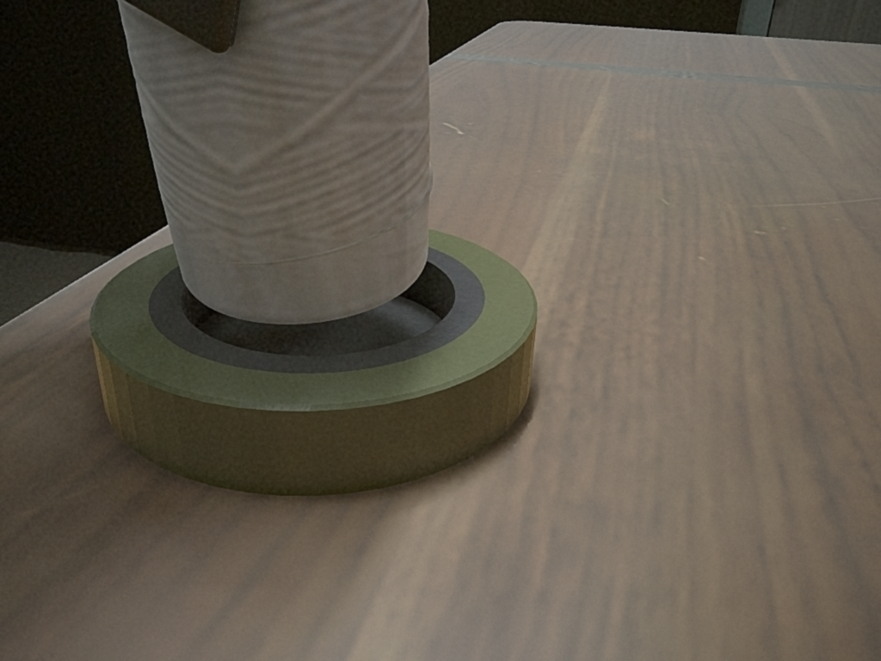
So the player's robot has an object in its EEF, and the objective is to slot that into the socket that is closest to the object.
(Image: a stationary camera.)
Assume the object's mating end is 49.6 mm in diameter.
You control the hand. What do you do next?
Swing the object's top 3° right and 4° farther from the camera, pivoting on its leading end. Move the object 2 mm right. Then guide it straight in.
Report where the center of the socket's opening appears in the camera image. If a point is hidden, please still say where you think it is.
(321, 290)
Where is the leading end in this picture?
(308, 269)
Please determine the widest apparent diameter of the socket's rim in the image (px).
274 px
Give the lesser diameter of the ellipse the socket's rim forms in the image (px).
114 px
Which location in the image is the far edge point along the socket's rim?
(318, 240)
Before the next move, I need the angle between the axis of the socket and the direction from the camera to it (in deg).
65°
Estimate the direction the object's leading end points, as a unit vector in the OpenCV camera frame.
[0.02, 0.85, 0.52]
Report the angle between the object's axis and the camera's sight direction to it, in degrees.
63°
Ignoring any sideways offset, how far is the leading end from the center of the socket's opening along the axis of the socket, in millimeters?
4 mm
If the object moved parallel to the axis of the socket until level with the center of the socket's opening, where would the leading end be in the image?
(309, 287)
